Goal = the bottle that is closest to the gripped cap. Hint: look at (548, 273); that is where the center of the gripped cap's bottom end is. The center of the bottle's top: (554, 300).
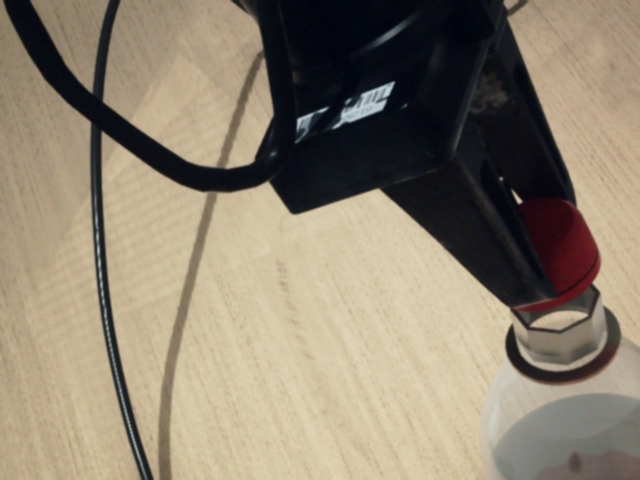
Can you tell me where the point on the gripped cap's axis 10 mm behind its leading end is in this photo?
(537, 247)
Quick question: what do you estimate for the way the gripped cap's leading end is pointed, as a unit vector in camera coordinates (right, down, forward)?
[0.40, 0.73, 0.55]
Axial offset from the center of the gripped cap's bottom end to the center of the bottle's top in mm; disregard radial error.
5.1 mm
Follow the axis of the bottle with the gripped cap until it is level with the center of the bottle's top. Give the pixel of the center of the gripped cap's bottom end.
(551, 286)
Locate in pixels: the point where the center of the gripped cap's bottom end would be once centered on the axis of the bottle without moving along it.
(552, 288)
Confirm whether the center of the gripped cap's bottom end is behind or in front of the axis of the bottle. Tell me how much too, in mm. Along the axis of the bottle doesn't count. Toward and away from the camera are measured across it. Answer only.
5.9 mm behind
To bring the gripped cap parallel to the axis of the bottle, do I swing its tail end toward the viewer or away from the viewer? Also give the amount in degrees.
7 degrees toward
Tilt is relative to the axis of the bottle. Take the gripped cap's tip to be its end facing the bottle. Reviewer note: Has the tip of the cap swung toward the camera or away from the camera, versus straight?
The tip has swung 7° toward the camera.
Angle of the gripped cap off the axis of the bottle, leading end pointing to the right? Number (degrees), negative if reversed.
10
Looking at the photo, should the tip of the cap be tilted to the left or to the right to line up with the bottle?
To the left.
